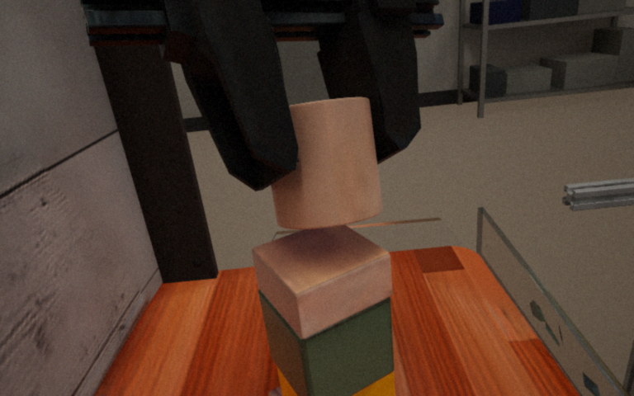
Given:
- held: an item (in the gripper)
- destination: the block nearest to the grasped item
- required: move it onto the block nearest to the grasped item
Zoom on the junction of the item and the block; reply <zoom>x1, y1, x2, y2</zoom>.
<zoom>230, 60, 520, 350</zoom>
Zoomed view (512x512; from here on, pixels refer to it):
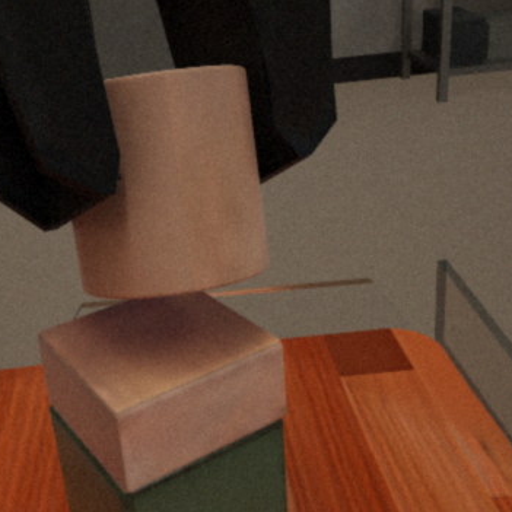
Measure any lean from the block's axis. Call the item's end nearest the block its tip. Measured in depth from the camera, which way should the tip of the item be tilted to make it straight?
Away from the camera
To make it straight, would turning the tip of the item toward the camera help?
No
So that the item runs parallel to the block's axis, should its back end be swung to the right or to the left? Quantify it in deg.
Right, 2°
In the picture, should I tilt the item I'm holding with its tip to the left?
Yes
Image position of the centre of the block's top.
(154, 335)
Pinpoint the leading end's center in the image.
(175, 277)
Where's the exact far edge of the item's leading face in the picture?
(173, 262)
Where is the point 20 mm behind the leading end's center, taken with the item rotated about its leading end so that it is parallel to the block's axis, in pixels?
(163, 153)
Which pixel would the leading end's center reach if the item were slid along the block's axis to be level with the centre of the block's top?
(181, 333)
